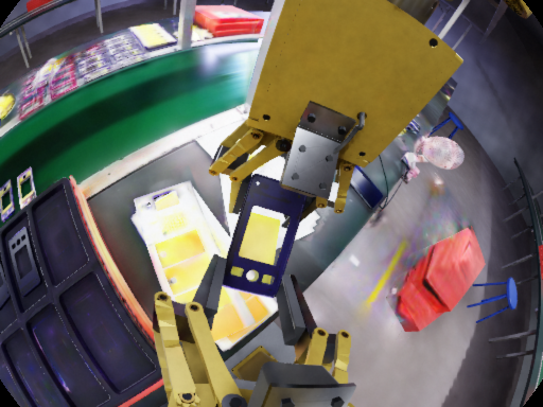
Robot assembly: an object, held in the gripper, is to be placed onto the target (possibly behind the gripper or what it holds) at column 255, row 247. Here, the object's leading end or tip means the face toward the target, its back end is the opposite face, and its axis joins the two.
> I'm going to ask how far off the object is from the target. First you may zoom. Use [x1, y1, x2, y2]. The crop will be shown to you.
[150, 170, 330, 350]
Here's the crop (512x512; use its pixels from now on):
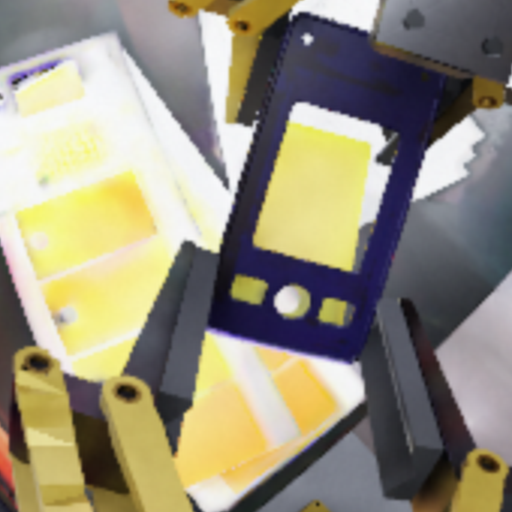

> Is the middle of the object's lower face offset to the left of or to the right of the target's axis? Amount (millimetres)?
left, 1 mm

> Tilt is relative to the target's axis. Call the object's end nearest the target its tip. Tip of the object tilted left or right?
Right

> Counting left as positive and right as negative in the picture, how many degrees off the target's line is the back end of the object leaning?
4°

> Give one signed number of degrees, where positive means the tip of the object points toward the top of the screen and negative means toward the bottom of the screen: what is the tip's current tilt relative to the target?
26

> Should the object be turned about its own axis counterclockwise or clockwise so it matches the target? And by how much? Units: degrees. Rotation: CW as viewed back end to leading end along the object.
counterclockwise, 2 deg

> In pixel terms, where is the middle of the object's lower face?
(323, 193)

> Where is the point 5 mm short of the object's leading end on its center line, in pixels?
(325, 195)

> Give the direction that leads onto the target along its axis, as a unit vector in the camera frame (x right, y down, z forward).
[-0.27, 0.45, 0.85]

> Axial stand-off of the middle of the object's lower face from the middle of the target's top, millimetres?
Can't tell exactly from this far: roughly 26 to 50 mm. A closer look would help.

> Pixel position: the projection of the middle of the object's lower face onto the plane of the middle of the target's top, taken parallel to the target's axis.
(296, 228)

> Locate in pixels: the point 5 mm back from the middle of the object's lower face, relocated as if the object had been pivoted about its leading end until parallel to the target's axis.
(327, 188)

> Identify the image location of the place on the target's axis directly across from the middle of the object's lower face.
(327, 185)
